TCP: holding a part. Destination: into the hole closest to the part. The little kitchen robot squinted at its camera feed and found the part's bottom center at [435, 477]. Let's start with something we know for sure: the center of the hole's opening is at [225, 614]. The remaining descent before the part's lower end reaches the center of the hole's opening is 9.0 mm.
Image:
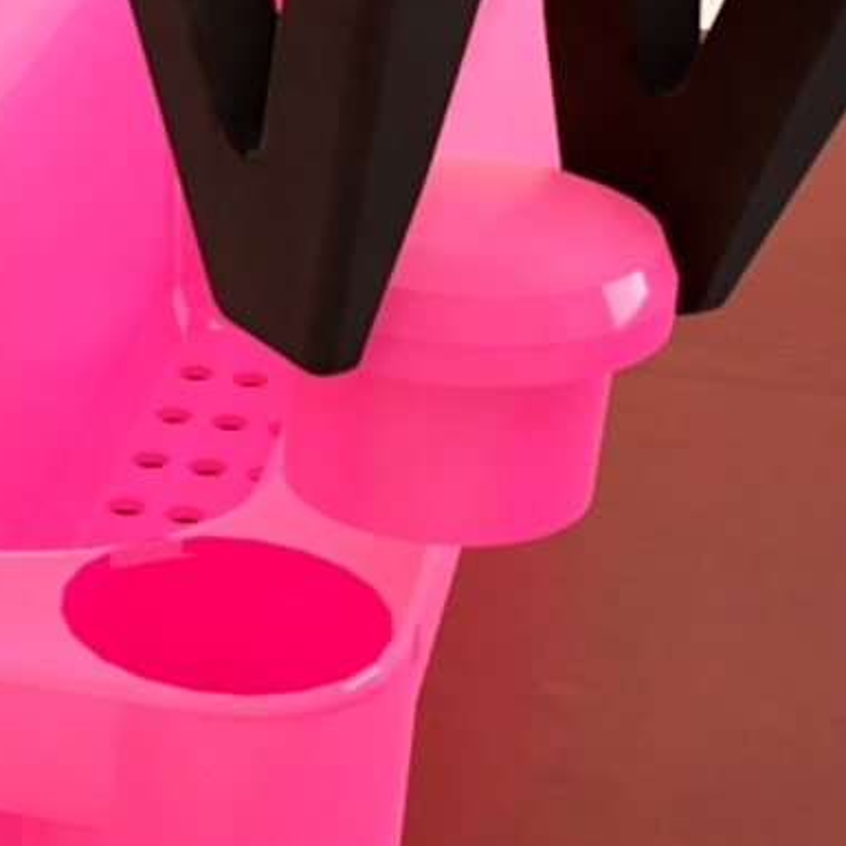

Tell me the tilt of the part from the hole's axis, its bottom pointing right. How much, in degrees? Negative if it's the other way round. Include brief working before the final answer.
Bottom at [435, 477]
20 mm back along its center line: [463, 222]
If it were straight, that would be at [462, 224]
The difference has a component of 0.7 px right
At about 14.69 px/mm, that's 0.7 / 14.69 = 0.0 mm
Its rear end leans asin(0.0 / 20) = 0° that way
=> 0
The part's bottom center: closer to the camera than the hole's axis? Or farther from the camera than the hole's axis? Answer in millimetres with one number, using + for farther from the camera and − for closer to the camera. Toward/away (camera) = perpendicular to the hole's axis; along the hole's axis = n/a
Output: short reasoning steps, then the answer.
Bottom at [435, 477], hole at [225, 614]
Gap along the axis ≈ 9.0 mm
Pushed straight in, it lands at [423, 585]
Its miss has a component of 47.2 px farther from the camera
Scale that way ≈ 6.44 px/mm
Offset = 47.2 / 6.44 = 7.3 mm
=> +7.3
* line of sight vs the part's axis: 65°
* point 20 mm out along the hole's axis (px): [243, 367]
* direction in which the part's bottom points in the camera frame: [0.02, 0.89, 0.45]
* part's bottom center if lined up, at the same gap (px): [233, 505]
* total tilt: 1°
